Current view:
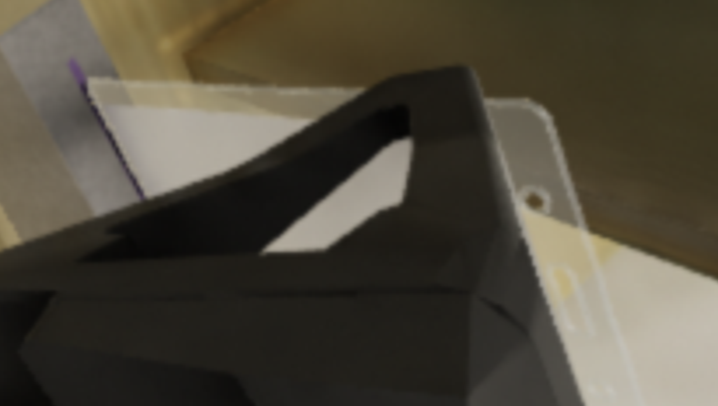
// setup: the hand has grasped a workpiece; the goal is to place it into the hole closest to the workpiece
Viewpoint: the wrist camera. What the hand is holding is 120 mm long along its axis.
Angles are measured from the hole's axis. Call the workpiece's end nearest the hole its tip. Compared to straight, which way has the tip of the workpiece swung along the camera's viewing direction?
Away from the camera

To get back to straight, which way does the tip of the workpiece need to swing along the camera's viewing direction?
Toward the camera

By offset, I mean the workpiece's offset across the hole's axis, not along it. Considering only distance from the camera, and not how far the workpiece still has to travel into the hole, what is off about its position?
It is too close to the camera

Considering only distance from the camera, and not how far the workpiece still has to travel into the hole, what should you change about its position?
Move it farther from the camera

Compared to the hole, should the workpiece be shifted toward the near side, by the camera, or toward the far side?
Toward the far side, 3.5 mm.

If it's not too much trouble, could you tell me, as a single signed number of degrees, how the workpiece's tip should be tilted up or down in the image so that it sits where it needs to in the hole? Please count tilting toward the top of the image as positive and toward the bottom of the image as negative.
-4°
